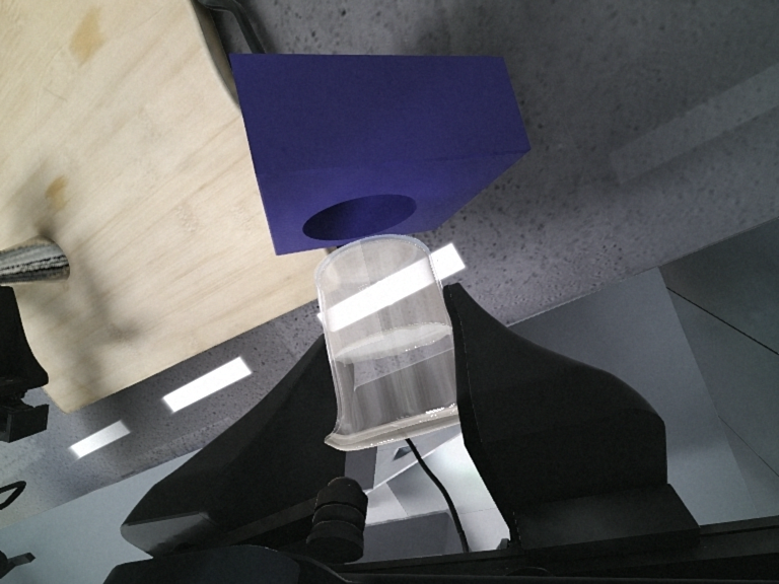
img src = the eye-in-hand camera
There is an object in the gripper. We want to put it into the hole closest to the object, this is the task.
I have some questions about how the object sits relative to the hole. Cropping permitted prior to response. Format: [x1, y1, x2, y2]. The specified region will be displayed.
[90, 70, 530, 510]
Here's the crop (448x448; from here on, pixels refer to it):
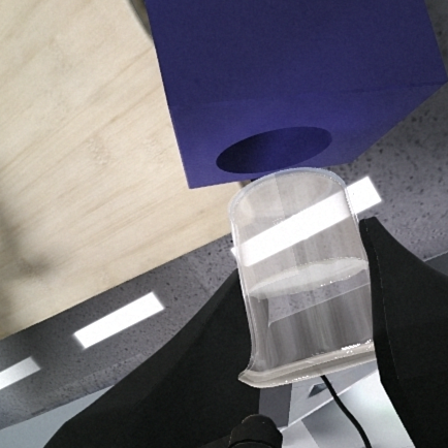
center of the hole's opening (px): [275, 153]
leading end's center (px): [286, 193]
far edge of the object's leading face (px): [291, 213]
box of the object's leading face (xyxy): [231, 163, 338, 216]
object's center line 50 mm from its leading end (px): [321, 330]
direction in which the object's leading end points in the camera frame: [-0.24, -0.91, 0.33]
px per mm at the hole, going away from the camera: 0.8
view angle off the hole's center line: 72 degrees
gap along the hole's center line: 0.0171 m
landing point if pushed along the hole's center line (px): [275, 150]
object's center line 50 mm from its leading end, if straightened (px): [319, 327]
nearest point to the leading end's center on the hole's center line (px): [285, 195]
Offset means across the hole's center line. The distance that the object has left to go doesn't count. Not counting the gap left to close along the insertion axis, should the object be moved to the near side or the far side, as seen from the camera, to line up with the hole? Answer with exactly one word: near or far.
far
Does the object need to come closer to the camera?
No.
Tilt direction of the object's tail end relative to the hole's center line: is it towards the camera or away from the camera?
towards
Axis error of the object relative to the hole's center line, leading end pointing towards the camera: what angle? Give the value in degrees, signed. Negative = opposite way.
-14
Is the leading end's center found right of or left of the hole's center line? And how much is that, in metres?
right, 0.0003 m
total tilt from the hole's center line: 14 degrees
